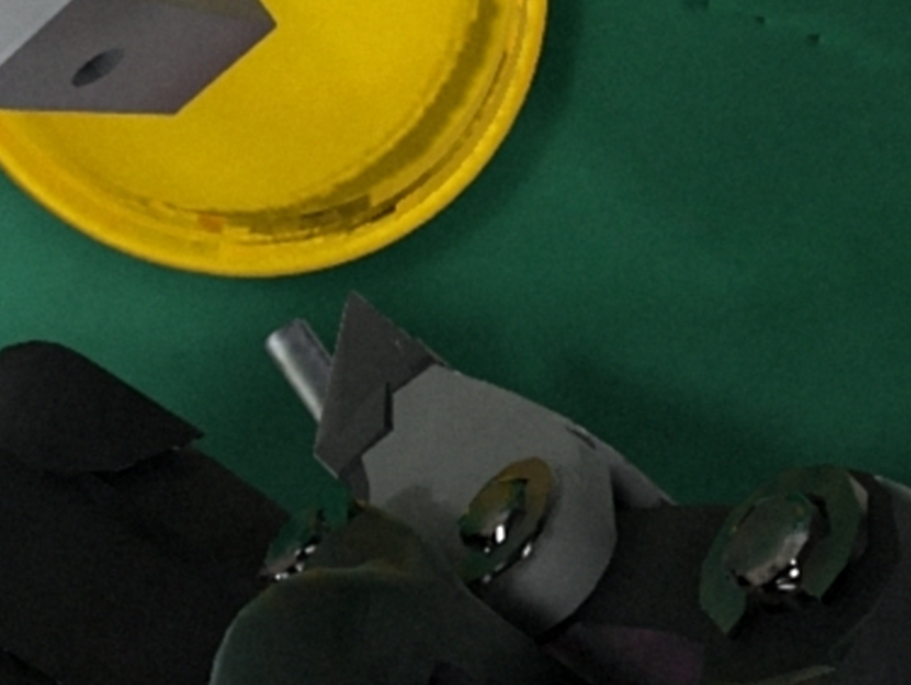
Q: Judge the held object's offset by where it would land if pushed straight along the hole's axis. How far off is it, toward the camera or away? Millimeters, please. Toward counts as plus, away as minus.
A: +1.6 mm
